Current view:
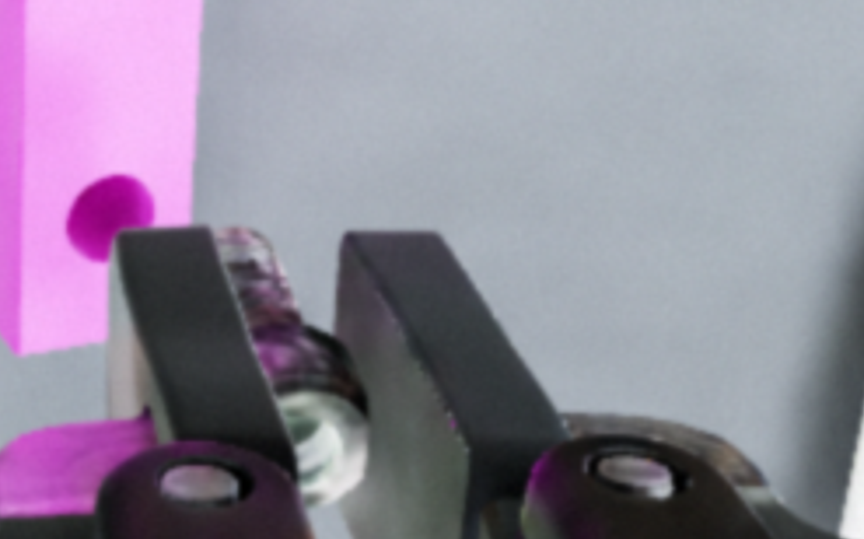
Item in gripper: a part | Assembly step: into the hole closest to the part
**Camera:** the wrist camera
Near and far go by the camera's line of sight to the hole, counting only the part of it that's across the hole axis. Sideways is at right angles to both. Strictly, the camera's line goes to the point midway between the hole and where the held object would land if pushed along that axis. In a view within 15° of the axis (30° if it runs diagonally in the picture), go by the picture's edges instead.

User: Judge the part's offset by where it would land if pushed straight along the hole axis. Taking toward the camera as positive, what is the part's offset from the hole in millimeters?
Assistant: 1.3 mm
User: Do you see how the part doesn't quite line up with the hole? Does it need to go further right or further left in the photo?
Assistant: It needs to go further left.
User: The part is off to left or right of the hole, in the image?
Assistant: Right
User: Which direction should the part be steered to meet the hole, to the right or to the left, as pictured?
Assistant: It should be steered to the left.
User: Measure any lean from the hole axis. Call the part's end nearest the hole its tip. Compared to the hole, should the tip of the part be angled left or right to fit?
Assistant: Left.
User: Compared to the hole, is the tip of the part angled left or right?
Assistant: Right.
